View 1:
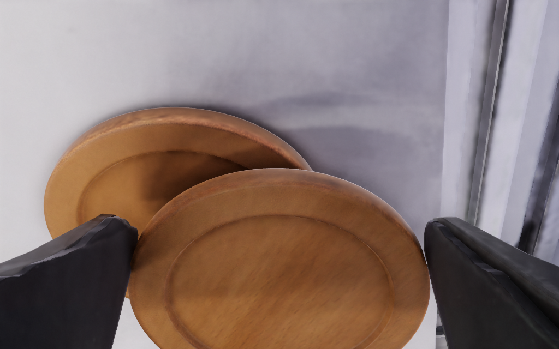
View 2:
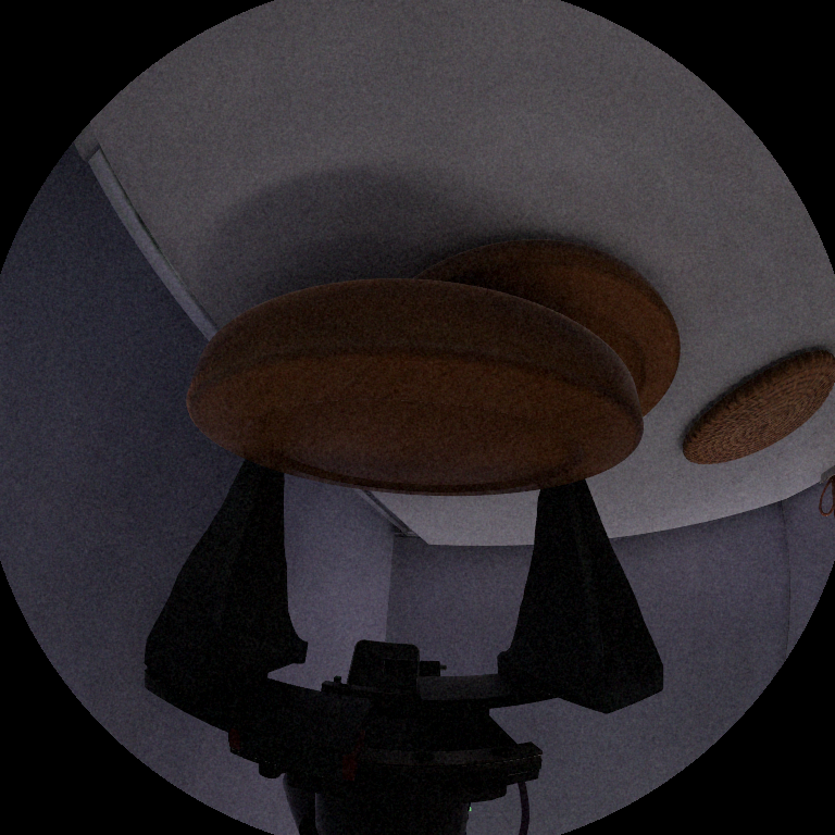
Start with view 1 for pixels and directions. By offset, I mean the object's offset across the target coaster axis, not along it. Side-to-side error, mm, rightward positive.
30 mm

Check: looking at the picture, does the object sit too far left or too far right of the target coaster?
Too far right

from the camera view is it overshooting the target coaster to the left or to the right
to the right

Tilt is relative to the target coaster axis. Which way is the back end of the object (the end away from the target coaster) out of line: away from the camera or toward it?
Toward it

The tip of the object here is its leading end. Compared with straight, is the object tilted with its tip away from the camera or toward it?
It's tilted with its tip away from the camera.

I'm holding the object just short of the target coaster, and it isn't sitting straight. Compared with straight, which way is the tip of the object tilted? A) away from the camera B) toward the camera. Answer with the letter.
A

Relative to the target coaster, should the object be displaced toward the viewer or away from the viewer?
Toward the viewer

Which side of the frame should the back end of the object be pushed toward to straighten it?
Right
